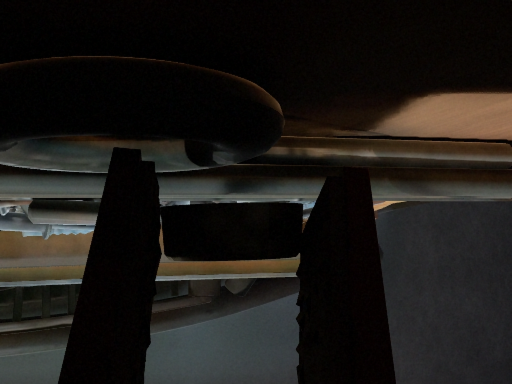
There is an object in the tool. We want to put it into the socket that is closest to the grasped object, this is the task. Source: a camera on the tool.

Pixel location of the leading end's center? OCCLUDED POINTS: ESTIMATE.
(232, 206)
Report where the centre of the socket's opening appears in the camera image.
(118, 156)
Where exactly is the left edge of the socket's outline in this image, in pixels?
(6, 157)
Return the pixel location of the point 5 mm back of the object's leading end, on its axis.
(232, 237)
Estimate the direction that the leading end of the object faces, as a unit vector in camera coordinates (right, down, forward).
[-0.03, -1.00, 0.07]
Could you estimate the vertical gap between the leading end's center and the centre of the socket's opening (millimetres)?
8 mm
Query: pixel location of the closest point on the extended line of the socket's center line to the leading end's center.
(118, 207)
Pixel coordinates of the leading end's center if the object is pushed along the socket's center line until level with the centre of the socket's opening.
(231, 157)
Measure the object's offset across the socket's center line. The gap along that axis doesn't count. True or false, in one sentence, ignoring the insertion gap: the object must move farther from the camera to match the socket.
False, it must not move farther from the camera.
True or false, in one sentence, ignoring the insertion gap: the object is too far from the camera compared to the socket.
True, it is too far from the camera.
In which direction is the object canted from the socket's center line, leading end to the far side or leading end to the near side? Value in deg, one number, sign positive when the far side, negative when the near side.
-1
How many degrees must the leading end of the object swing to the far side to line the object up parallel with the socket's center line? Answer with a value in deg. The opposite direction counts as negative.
1
